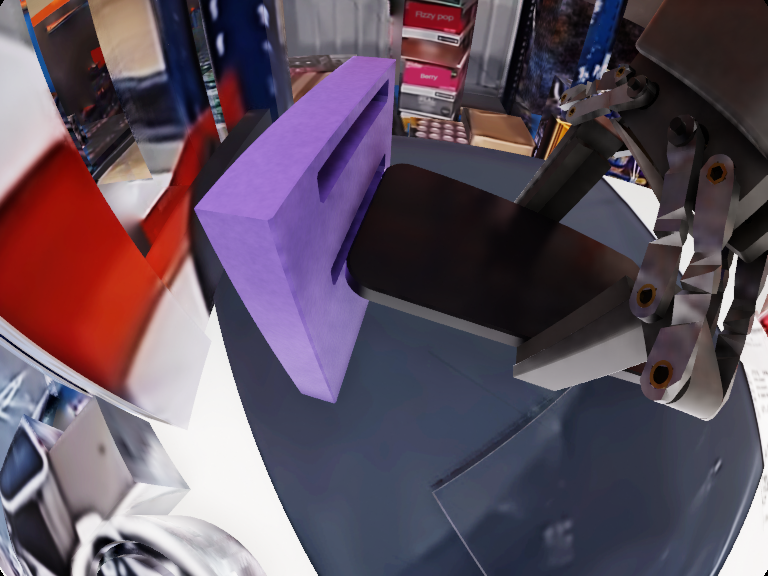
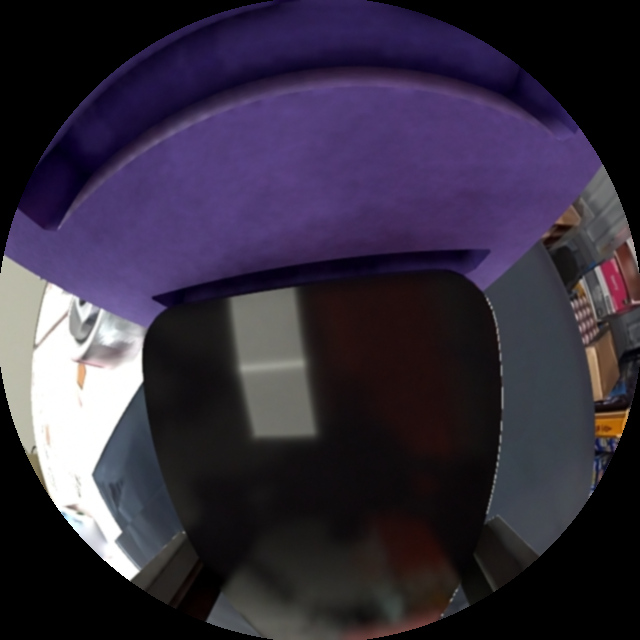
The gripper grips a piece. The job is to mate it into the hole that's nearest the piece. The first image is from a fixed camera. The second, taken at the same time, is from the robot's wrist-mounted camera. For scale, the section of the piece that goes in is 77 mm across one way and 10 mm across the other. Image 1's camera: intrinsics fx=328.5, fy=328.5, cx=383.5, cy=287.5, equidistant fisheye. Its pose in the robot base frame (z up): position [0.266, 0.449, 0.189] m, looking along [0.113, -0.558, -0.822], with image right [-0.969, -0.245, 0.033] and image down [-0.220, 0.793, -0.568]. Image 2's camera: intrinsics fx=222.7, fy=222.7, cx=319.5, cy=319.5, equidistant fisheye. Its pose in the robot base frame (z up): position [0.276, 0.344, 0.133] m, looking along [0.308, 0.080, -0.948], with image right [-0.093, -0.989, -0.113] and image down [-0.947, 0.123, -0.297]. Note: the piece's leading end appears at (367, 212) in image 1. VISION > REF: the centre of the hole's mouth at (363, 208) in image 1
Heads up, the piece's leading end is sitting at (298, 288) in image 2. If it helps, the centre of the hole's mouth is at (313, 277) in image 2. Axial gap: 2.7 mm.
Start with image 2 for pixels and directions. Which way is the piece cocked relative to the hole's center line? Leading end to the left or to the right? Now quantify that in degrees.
left, 1°

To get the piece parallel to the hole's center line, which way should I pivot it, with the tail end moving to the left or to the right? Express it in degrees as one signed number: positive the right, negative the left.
-1

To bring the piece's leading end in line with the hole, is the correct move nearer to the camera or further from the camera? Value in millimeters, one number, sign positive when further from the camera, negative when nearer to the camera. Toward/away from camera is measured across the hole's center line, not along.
1

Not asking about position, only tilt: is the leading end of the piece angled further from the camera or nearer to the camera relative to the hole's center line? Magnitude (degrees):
nearer, 9°

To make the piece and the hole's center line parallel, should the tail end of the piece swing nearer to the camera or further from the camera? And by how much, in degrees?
nearer, 9°
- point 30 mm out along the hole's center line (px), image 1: (431, 222)
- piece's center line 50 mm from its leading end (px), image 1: (478, 250)
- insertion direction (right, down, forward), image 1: [-0.97, -0.22, 0.11]
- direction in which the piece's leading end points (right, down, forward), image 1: [-0.95, -0.31, -0.02]
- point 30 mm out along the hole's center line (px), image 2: (328, 434)
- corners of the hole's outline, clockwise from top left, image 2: (148, 297), (493, 249), (470, 274), (177, 313)
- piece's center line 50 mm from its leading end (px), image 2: (324, 518)
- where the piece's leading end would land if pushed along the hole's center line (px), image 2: (297, 276)
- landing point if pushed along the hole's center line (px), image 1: (361, 211)

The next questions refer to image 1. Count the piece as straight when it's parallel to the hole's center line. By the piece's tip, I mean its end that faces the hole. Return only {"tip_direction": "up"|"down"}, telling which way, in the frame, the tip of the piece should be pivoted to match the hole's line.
{"tip_direction": "down"}

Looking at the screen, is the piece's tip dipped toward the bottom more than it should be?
No
